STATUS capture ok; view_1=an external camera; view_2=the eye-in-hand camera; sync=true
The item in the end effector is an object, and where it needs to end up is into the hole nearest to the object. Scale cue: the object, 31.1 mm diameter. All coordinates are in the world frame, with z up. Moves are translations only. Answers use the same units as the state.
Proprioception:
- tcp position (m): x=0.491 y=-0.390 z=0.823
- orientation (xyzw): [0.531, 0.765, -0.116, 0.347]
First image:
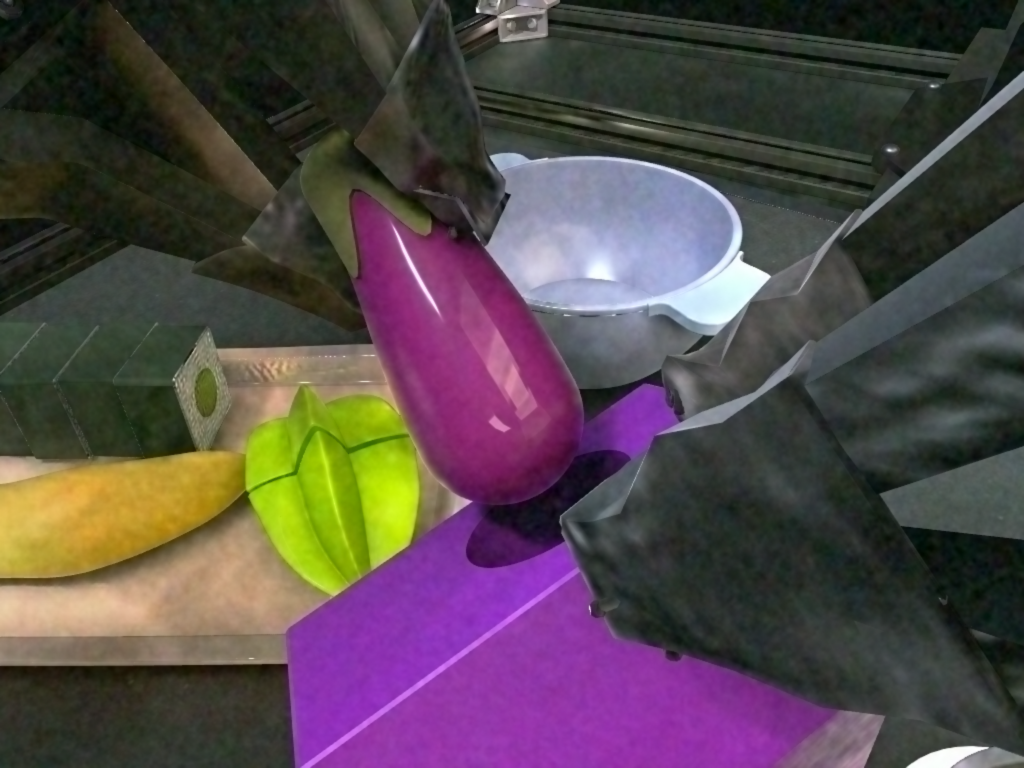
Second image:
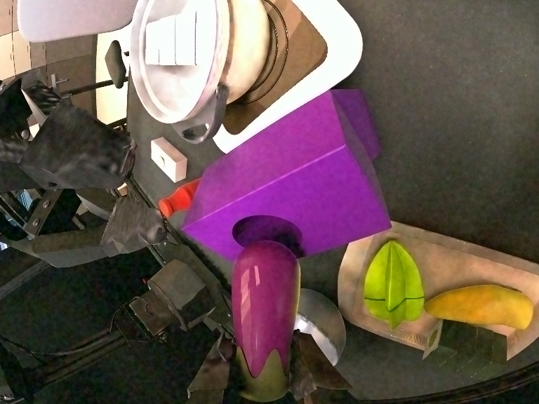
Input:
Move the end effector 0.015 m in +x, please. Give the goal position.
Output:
x=0.506 y=-0.390 z=0.823
